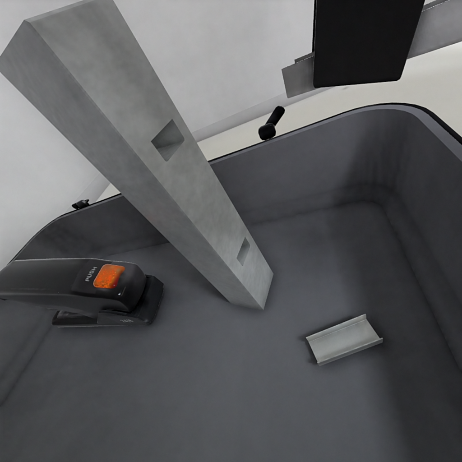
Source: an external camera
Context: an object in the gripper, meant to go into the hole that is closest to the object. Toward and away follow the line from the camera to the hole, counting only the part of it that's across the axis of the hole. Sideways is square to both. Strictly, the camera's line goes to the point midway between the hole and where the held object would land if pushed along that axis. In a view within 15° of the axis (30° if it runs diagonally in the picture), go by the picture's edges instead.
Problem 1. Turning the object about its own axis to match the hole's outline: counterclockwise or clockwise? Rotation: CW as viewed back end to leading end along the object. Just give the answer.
counterclockwise
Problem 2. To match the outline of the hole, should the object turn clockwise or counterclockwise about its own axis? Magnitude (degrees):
9.9° counterclockwise
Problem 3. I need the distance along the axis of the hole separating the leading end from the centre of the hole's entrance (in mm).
43.0
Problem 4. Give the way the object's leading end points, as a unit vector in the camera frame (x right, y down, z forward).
[-0.83, -0.01, 0.55]
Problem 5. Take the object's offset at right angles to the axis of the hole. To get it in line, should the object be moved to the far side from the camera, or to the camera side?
To the camera side, 5.2 mm.
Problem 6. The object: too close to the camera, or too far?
Too far
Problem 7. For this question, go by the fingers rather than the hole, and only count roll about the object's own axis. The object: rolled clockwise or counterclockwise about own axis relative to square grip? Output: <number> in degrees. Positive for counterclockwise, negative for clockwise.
-8.1
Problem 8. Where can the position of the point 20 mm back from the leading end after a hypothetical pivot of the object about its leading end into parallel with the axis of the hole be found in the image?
(386, 42)
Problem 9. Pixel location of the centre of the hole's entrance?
(169, 140)
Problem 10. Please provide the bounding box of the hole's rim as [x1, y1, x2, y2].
[150, 118, 185, 162]
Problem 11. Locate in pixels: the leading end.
(291, 78)
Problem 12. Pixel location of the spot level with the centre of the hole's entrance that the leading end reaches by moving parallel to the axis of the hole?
(173, 122)
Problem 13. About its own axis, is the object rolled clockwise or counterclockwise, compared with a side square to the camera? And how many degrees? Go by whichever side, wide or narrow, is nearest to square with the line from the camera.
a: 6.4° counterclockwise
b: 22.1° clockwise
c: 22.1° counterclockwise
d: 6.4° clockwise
a
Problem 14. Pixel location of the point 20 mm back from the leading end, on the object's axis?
(387, 42)
